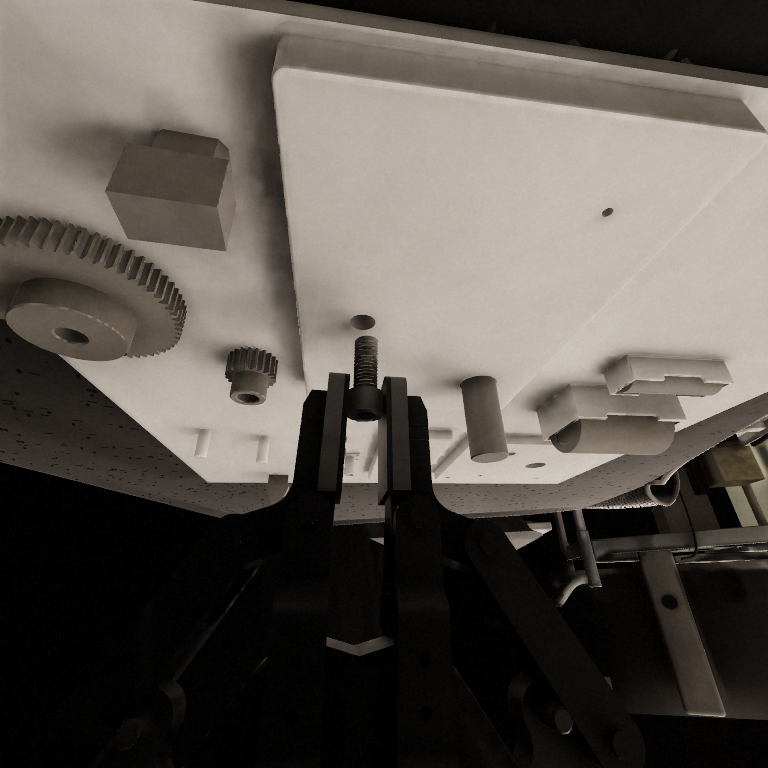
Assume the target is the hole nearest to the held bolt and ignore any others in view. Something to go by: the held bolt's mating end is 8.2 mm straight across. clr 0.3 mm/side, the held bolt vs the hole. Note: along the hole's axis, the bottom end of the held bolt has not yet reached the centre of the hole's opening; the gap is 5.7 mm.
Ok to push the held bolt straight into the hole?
No. Tilt the held bolt's back end 3° towards the camera, pivoting on its leading end. Move the held bolt 1.4 mm left and 3.1 mm towards the camera. Then guide it straight in.
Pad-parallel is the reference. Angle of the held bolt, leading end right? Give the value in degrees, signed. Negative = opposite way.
-1
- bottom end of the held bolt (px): (366, 341)
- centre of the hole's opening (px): (362, 322)
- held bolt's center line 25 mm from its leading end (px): (364, 406)
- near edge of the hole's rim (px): (362, 315)
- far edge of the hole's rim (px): (362, 330)
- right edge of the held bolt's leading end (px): (378, 341)
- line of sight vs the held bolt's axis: 59°
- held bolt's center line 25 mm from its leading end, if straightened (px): (366, 405)
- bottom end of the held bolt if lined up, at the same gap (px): (362, 336)
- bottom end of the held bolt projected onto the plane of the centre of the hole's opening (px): (366, 328)
